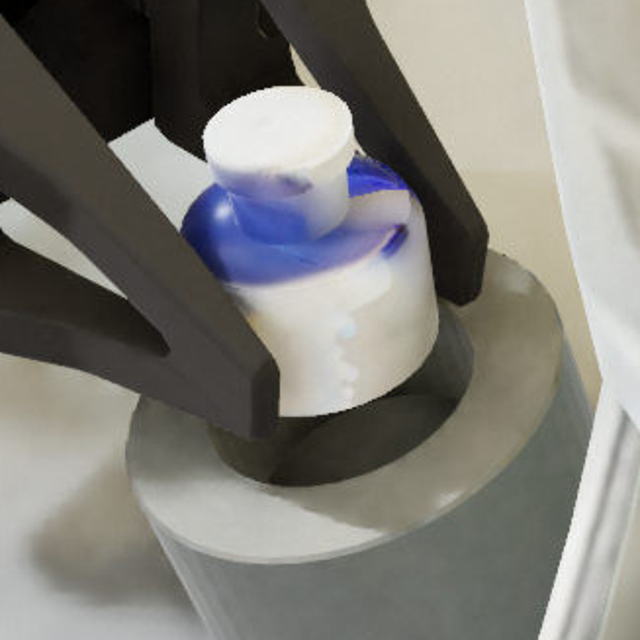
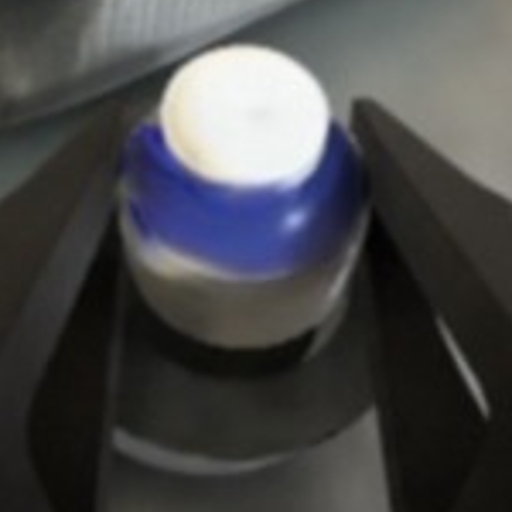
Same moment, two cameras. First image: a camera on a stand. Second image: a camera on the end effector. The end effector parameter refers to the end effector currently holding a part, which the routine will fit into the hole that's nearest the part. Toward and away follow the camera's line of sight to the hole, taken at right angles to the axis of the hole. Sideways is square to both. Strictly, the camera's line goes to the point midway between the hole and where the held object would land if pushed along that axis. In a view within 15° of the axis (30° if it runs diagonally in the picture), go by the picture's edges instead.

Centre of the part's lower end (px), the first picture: (316, 333)
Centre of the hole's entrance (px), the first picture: (339, 385)
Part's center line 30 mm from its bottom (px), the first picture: (277, 149)
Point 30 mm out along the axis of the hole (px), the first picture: (264, 216)
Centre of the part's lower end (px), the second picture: (241, 241)
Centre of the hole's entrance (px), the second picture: (232, 260)
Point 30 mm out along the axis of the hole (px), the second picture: (269, 183)
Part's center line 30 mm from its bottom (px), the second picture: (248, 126)
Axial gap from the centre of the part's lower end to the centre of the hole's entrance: 9.4 mm
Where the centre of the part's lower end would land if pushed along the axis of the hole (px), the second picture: (231, 262)
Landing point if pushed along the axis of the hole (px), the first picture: (338, 384)
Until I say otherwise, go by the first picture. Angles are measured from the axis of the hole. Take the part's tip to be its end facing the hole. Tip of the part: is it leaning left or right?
Left.
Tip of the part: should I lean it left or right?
Right.
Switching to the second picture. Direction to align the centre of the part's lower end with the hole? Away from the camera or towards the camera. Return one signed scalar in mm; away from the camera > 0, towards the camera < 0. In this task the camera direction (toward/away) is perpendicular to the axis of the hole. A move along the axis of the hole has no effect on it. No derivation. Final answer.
0.2
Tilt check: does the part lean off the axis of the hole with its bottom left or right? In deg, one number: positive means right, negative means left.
9
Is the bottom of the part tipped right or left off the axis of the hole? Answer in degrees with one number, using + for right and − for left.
9
